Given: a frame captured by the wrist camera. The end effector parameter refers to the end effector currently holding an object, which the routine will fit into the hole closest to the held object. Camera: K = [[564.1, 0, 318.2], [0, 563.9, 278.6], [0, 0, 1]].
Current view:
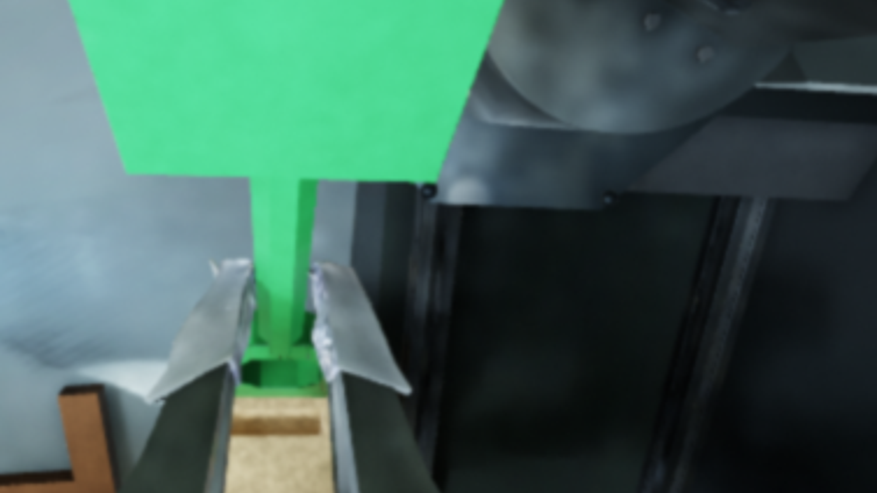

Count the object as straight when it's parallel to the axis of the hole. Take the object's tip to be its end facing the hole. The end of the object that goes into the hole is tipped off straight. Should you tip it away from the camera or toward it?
toward
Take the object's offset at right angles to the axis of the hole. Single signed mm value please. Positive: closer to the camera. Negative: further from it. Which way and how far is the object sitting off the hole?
5.2
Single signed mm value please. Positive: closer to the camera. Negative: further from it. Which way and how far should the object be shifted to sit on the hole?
-5.2
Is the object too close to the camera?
Yes.
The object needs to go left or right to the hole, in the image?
Left
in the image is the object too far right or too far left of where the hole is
too far right
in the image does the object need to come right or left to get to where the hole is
left
